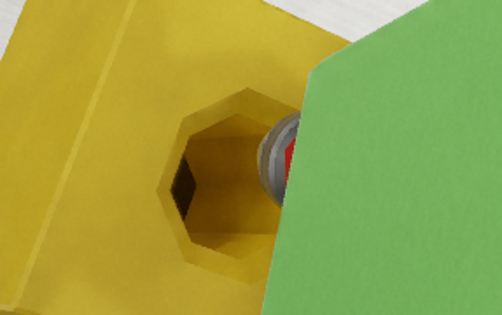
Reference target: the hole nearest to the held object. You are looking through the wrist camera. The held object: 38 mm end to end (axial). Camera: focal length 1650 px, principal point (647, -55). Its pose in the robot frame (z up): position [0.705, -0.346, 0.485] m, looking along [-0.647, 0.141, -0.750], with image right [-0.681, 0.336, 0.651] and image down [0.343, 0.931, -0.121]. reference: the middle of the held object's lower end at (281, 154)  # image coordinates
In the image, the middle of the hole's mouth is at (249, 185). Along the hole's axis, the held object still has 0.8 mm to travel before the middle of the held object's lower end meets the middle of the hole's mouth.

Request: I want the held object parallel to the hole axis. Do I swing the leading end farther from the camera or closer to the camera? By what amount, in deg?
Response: closer, 2.9°
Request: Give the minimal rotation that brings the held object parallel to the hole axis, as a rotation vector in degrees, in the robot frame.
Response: [6, -6, 0]
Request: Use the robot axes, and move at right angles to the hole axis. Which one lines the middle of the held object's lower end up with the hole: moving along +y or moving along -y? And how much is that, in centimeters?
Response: +y, 0.10 cm
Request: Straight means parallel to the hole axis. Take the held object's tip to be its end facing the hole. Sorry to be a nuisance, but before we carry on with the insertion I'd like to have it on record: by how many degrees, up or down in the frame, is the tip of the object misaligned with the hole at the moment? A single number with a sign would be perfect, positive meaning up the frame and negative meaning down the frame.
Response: +8.0°
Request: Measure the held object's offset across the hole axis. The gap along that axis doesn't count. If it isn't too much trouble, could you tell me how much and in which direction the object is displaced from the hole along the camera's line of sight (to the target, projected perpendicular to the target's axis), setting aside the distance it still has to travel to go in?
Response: 2.0 mm away from the camera
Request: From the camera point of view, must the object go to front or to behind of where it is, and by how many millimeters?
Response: To front, 2.0 mm
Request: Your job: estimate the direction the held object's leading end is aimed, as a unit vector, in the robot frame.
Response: [-0.10, -0.11, -0.99]
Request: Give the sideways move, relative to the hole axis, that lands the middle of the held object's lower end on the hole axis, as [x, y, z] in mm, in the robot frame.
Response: [2.6, 1.0, 0.0]
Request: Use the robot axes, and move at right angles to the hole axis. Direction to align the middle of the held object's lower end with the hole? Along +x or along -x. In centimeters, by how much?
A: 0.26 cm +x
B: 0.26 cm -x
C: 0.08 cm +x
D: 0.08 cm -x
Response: A
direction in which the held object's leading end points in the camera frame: [-0.61, -0.02, 0.79]
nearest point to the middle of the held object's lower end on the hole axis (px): (255, 185)
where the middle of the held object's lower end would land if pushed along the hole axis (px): (275, 155)
